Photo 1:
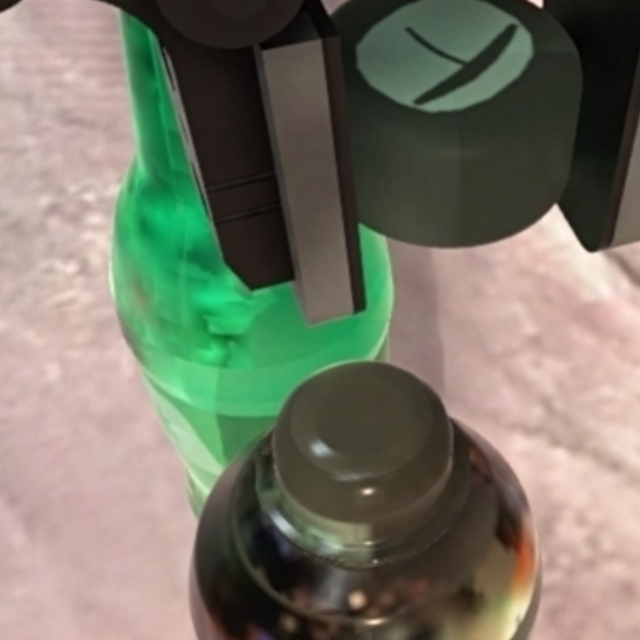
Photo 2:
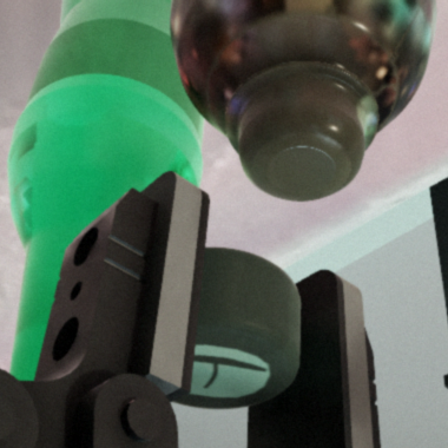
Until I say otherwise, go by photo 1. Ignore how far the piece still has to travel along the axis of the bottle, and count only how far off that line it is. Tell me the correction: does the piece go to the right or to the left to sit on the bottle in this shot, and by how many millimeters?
To the left, 12 millimeters
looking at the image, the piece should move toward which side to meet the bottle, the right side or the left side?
the left side
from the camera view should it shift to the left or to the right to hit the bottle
to the left
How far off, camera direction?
10 mm too far from the camera.
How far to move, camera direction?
10 mm toward the camera.
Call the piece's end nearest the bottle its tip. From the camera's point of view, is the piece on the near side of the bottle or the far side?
The far side.
